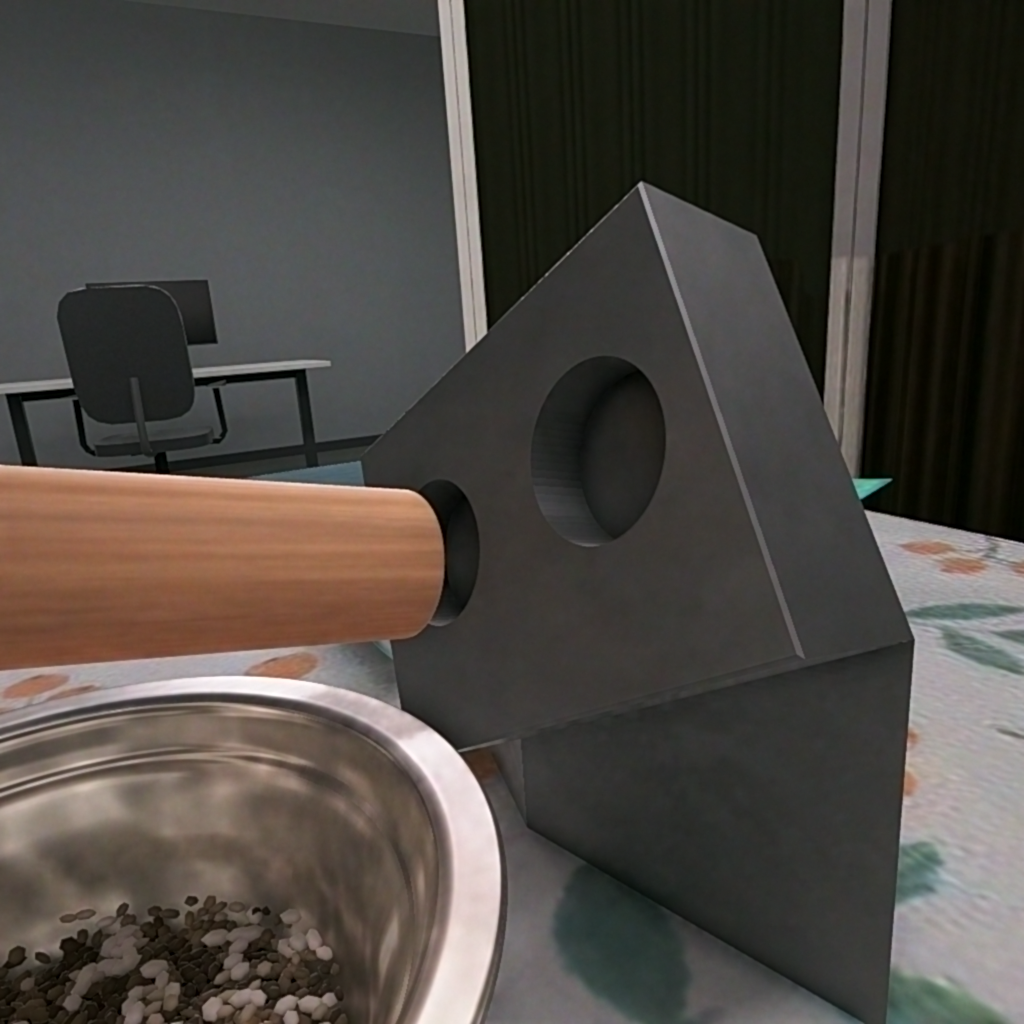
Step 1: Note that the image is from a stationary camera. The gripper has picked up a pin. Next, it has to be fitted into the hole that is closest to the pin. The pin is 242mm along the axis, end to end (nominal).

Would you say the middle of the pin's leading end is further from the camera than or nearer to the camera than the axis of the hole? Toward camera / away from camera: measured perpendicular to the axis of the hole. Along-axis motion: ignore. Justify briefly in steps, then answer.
Leading end at (407, 563), hole at (437, 552)
Gap along the axis ≈ 8.9 mm
Pushed straight in, it lands at (448, 563)
Its miss has a component of 11.8 px nearer to the camera
Scale that way ≈ 2.91 px/mm
Offset = 11.8 / 2.91 = 4.1 mm
Answer: Nearer

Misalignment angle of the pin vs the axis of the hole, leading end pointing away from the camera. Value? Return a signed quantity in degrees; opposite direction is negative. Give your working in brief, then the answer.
If it were straight, the pin would be seen about 59° from end-on
It's seen about 60° from end-on
Its rear end leans 60 - 59 = 1° further from the camera, so its leading end points nearer to the camera
Answer: -1

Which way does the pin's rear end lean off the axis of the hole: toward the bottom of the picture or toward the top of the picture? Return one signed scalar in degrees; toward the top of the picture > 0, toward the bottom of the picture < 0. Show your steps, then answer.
Leading end at (407, 563)
50 mm back along its center line: (89, 568)
If it were straight, that would be at (90, 568)
The difference has a component of 0.5 px toward the top of the picture
At about 7.31 px/mm, that's 0.5 / 7.31 = 0.1 mm
Its rear end leans asin(0.1 / 50) = 0° that way
Answer: 0

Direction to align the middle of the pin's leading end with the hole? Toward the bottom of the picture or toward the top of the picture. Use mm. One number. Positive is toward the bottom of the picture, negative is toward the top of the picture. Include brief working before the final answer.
Leading end at (407, 563), hole at (437, 552)
Gap along the axis ≈ 8.9 mm
Pushed straight in, it lands at (448, 563)
Its miss has a component of 11.0 px toward the bottom of the picture
Scale that way ≈ 5.27 px/mm
Offset = 11.0 / 5.27 = 2.1 mm
Answer: -2.1

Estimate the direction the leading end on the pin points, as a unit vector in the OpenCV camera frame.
[0.78, 0.03, 0.62]

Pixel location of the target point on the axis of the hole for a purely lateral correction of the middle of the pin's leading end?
(396, 552)
